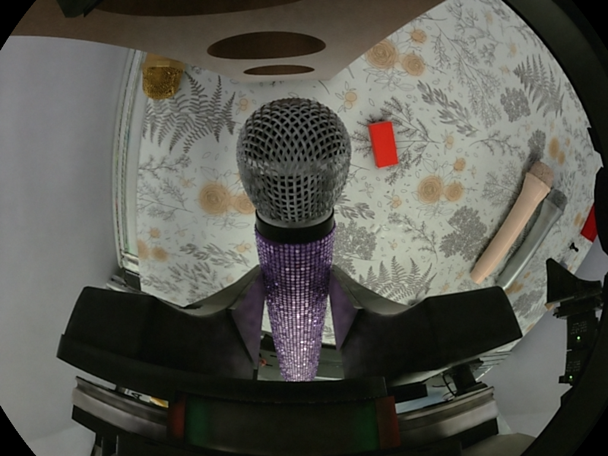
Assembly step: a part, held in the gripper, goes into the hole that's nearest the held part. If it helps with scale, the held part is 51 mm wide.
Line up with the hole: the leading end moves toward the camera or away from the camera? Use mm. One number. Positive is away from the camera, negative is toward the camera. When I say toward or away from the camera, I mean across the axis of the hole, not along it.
14
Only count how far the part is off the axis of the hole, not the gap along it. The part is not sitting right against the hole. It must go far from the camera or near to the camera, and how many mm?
Far from the camera, by 14 mm.
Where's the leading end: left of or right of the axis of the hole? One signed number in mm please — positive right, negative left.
11
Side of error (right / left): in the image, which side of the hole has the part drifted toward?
Right
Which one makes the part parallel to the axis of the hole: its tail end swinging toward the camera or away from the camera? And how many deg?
4° toward
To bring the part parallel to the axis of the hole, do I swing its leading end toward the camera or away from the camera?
away
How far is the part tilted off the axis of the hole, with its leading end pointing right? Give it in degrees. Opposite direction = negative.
0
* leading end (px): [293, 97]
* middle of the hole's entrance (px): [266, 48]
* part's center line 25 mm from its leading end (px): [293, 153]
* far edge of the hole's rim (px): [268, 58]
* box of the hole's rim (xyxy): [206, 31, 325, 59]
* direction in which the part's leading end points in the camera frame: [0.00, -0.84, -0.54]
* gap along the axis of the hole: 26 mm
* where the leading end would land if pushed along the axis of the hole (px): [292, 39]
